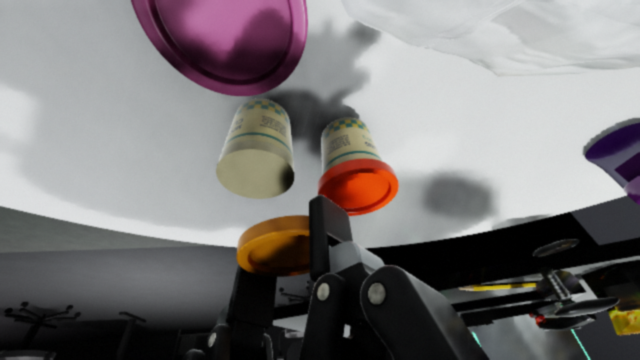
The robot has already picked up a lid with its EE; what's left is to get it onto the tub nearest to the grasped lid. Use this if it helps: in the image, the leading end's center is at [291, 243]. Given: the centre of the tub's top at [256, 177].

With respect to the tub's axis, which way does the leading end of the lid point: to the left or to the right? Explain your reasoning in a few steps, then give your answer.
Leading end at [291, 243]
10 mm back along its center line: [292, 263]
If it were straight, that would be at [291, 263]
The difference has a component of 1.3 px to the right
At about 2.13 px/mm, that's 1.3 / 2.13 = 0.6 mm
Its rear end leans asin(0.6 / 10) = 3° that way, so its leading end points to the left
=> Left
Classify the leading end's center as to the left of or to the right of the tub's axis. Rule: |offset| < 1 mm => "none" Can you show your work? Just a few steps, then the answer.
Leading end at [291, 243], tub at [256, 177]
Gap along the axis ≈ 37.8 mm
Pushed straight on, it lands at [291, 184]
Its miss has a component of 35.1 px to the right
Scale that way ≈ 1.75 px/mm
Offset = 35.1 / 1.75 = 20.1 mm
=> Right
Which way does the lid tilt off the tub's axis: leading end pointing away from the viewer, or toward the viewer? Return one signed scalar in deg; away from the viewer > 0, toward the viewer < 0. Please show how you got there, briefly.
If it were straight, the lid would be seen about 65° from end-on
It's seen about 64° from end-on
Its rear end leans 65 - 64 = 1° toward the viewer, so its leading end points away from the viewer
=> 1
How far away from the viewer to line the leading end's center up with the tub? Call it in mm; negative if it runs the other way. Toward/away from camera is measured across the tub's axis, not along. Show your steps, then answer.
Leading end at [291, 243], tub at [256, 177]
Gap along the axis ≈ 37.8 mm
Pushed straight on, it lands at [291, 184]
Its miss has a component of 5.1 px away from the viewer
Scale that way ≈ 1.09 px/mm
Offset = 5.1 / 1.09 = 4.7 mm
=> -4.7
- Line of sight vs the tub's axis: 50 degrees
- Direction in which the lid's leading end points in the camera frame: [-0.14, -0.75, 0.65]
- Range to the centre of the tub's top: 14.0 cm
